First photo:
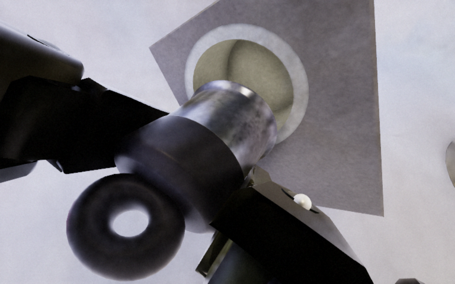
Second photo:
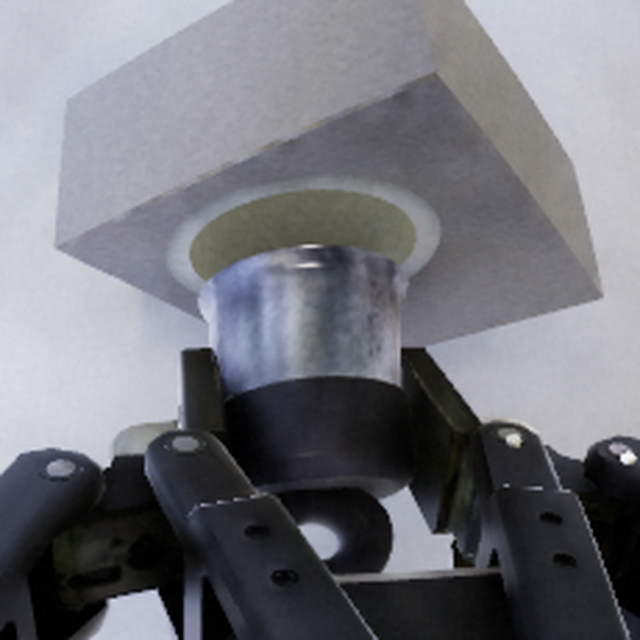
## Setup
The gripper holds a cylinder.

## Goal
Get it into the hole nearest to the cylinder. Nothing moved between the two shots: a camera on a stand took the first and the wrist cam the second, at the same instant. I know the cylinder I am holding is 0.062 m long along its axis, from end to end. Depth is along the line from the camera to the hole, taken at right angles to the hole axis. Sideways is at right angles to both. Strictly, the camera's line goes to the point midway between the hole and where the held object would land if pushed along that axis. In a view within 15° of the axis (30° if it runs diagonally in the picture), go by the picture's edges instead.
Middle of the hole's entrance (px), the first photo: [236, 97]
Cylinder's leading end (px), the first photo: [228, 126]
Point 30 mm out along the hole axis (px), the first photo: [188, 138]
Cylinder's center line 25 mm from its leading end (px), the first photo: [193, 162]
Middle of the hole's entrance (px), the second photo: [302, 251]
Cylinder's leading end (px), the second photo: [303, 295]
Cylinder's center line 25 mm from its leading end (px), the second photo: [310, 412]
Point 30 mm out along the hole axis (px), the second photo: [312, 399]
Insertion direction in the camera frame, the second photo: [-0.01, -0.96, 0.29]
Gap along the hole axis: 3.0 mm
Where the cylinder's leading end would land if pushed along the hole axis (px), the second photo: [302, 282]
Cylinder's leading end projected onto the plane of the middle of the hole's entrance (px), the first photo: [232, 122]
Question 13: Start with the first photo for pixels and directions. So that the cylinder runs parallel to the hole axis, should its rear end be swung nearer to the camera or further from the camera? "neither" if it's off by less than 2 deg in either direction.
neither
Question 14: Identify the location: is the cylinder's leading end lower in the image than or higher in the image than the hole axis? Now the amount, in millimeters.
6.3 mm lower
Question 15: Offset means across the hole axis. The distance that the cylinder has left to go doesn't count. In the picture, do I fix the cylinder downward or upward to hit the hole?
Fix it upward in the picture.
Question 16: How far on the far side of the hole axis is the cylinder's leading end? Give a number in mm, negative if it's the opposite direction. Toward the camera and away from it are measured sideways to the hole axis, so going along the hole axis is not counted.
11.2
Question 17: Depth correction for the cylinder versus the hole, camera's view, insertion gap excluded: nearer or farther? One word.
nearer
